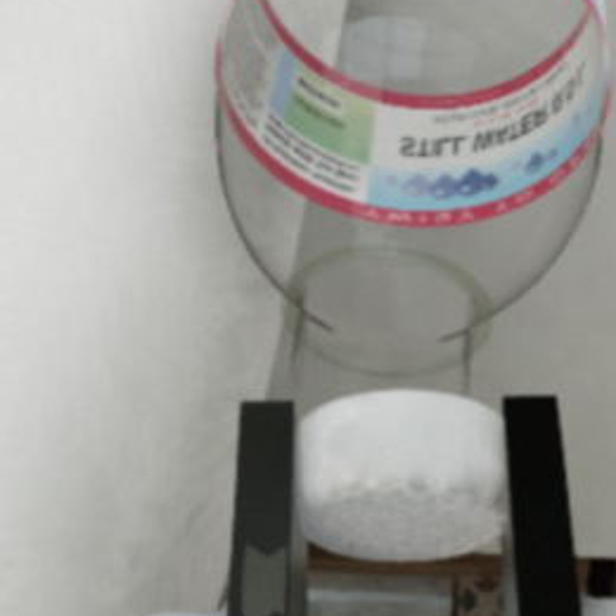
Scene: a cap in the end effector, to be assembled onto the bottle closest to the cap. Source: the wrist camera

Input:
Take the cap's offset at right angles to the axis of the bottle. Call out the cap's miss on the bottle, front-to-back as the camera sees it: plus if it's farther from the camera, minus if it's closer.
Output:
+6.6 mm

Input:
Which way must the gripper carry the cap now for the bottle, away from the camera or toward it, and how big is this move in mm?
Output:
Toward the camera, 6.6 mm.

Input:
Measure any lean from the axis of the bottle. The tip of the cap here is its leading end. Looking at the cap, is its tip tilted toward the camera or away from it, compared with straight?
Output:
toward

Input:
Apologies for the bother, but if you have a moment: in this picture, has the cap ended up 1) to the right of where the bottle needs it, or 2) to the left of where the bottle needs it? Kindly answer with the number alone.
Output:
1

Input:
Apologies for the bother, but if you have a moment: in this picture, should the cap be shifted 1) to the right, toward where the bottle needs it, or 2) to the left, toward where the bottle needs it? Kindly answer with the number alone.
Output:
2

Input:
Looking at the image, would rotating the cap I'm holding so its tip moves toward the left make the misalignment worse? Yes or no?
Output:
Yes
